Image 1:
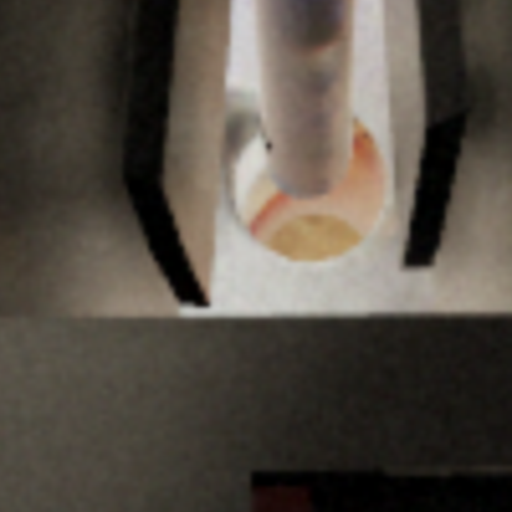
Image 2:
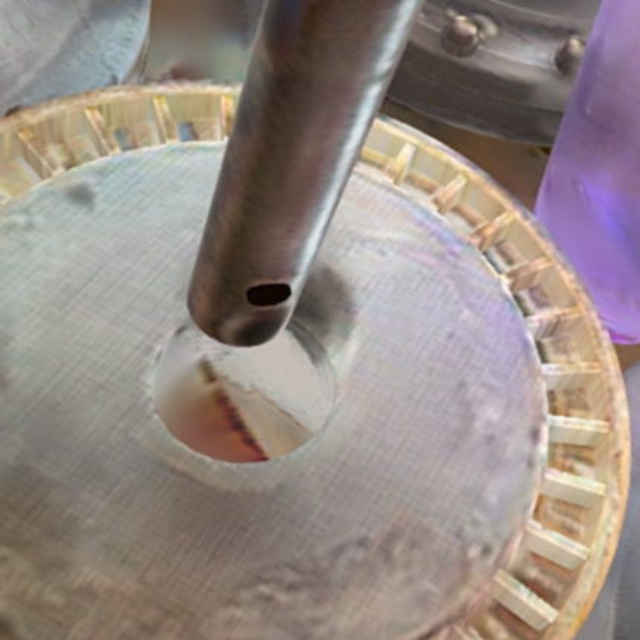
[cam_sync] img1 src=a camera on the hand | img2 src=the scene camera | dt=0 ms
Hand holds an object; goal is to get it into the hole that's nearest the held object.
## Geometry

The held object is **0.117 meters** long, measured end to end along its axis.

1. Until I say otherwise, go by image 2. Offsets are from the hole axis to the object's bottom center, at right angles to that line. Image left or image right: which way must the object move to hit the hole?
Image right
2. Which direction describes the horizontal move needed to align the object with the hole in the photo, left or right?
Right
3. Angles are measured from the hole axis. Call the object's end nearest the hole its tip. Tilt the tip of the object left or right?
Right
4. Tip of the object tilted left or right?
Left
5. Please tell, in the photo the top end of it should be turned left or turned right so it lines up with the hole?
left
